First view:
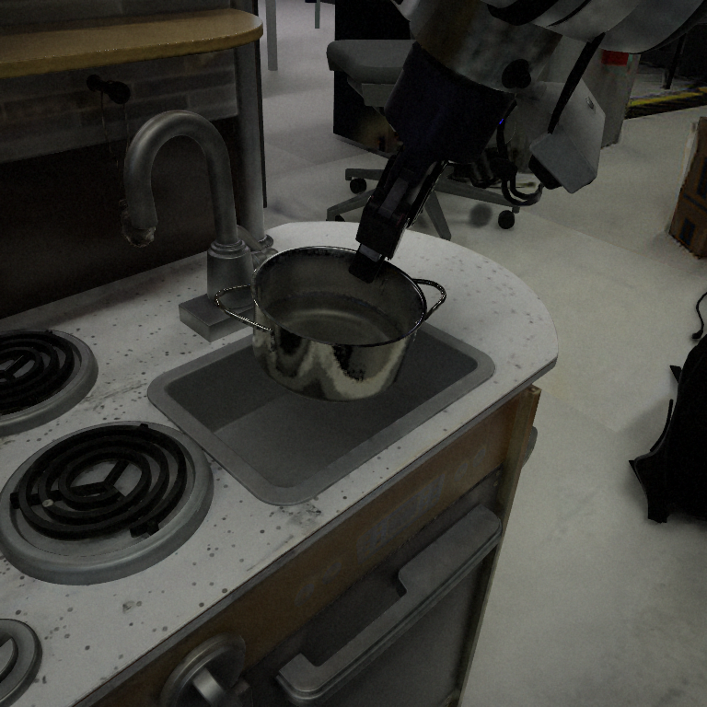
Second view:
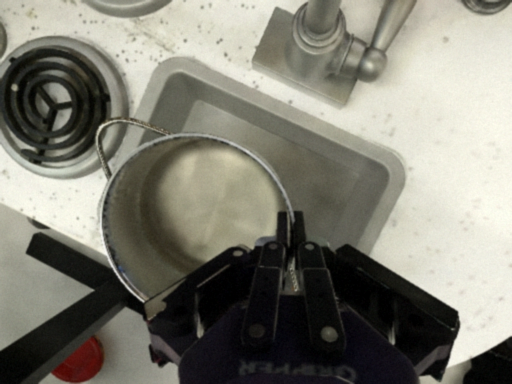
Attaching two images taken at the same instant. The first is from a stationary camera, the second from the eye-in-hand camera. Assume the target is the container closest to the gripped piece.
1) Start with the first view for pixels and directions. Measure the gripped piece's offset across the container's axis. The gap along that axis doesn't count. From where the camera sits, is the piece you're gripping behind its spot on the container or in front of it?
In front
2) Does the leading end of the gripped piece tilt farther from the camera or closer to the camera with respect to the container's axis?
Farther
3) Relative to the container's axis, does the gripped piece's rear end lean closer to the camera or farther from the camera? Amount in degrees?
Closer, 4°
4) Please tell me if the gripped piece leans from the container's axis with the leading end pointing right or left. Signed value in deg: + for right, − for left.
-7
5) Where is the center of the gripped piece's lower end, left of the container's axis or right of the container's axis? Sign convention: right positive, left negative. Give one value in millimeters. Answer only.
-0.3
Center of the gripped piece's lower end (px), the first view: (328, 356)
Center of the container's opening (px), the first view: (328, 374)
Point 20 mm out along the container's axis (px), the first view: (328, 354)
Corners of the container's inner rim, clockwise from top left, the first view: (158, 386), (357, 295), (485, 362), (283, 493)
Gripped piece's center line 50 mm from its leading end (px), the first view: (337, 304)
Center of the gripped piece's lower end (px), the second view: (216, 208)
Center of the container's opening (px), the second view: (245, 195)
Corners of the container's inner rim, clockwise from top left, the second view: (171, 66), (396, 170), (317, 322), (107, 218)
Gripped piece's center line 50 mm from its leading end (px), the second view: (200, 227)
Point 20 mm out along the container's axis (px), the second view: (243, 197)
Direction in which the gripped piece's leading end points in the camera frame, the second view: [0.10, -0.22, 0.97]
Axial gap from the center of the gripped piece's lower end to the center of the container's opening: 33.2 mm
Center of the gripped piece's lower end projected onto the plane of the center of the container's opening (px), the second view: (224, 203)
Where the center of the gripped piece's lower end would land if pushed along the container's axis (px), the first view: (327, 390)
